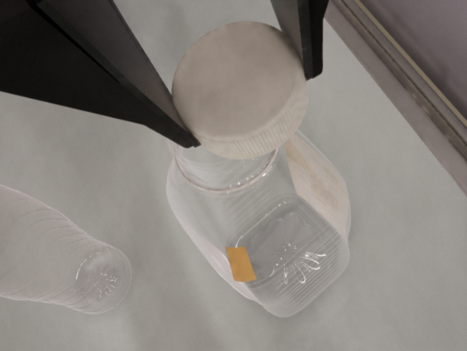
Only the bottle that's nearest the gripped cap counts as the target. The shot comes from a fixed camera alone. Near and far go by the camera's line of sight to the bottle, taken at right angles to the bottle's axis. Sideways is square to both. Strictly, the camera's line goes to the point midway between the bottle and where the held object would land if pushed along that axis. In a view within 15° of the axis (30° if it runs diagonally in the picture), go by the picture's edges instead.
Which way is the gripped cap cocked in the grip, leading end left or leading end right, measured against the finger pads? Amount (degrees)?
0 degrees

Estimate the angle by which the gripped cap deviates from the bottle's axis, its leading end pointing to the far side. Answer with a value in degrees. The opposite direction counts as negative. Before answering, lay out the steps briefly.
If it were straight, the gripped cap would be seen about 37° from end-on
It's seen about 32° from end-on
Its rear end leans 37 - 32 = 5° to the near side, so its leading end points to the far side
Final answer: +5

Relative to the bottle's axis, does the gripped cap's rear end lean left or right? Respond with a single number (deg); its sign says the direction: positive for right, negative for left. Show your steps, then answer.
Leading end at [245, 101]
10 mm back along its center line: [237, 86]
If it were straight, that would be at [239, 83]
The difference has a component of 2.4 px left
At about 3.12 px/mm, that's 2.4 / 3.12 = 0.8 mm
Its rear end leans asin(0.8 / 10) = 5° that way, so its leading end points right
Final answer: -5

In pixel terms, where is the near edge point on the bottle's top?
[231, 161]

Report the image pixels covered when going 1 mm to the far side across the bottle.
2.3

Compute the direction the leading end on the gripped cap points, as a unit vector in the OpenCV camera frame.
[0.29, 0.30, 0.91]

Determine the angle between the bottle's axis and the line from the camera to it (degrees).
36

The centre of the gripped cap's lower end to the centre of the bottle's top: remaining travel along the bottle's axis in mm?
4.8 mm

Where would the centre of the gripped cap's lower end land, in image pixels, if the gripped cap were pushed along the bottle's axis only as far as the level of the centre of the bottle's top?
[248, 108]
